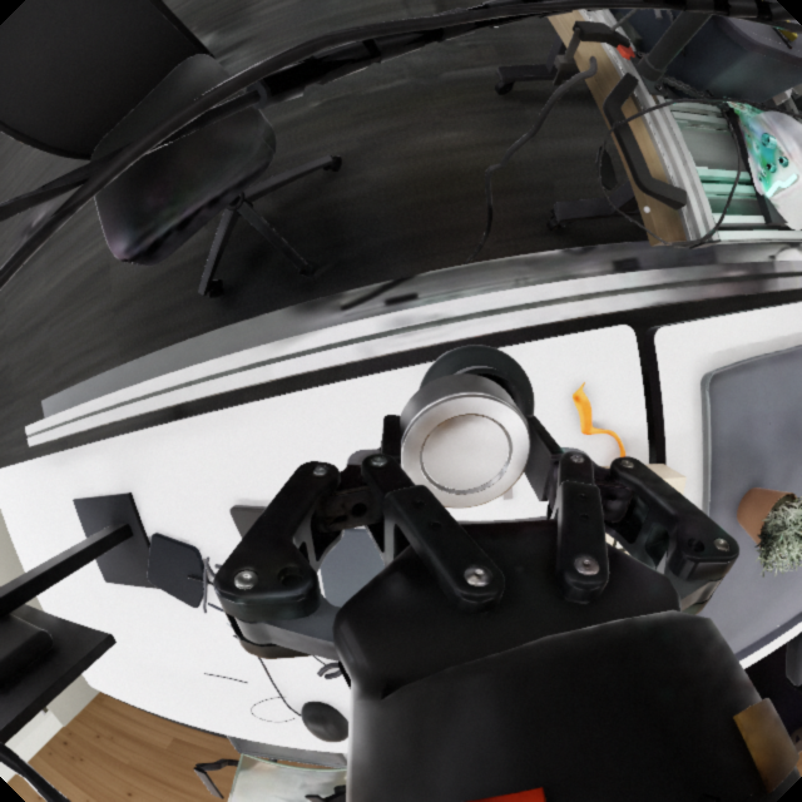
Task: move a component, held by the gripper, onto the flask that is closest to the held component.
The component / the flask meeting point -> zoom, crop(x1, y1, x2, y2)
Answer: crop(300, 280, 560, 540)
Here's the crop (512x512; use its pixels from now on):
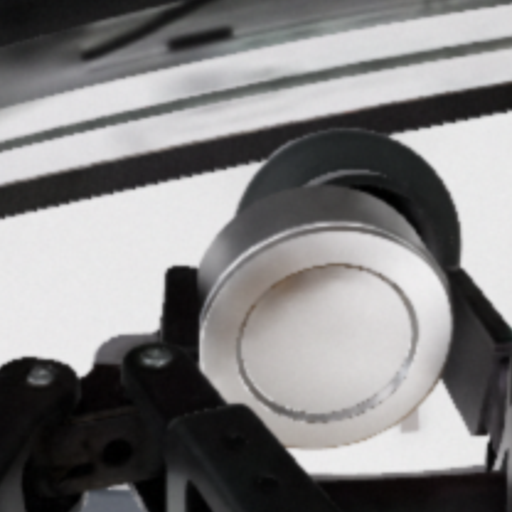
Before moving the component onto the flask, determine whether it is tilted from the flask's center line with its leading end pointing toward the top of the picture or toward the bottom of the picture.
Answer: up
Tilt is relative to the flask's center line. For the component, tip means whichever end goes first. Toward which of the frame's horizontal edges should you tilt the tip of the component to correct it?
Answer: Toward the bottom edge
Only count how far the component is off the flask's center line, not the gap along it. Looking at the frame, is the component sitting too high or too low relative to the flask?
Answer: Too low
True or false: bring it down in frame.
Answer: False
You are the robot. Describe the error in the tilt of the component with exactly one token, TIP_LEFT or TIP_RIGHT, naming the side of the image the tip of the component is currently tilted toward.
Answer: TIP_LEFT
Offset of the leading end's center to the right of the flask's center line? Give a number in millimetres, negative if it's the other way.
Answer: -13
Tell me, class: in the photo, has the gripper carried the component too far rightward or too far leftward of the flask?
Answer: It has carried it too far leftward.
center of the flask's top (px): (361, 271)
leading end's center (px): (313, 298)
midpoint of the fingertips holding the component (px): (313, 295)
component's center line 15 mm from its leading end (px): (323, 331)
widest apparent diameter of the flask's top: 192 px
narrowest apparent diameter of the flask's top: 187 px
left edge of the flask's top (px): (264, 269)
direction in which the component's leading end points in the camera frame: [-0.01, -0.40, 0.92]
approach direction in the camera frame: [0.11, -0.12, 0.99]
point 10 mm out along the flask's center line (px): (366, 278)
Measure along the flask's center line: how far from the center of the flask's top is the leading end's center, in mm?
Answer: Can't tell exactly when looking along the axis: about 0 to 18 mm. A look from the side would settle it.
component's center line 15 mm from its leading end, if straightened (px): (316, 313)
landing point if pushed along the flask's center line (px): (311, 287)
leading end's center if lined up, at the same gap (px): (367, 280)
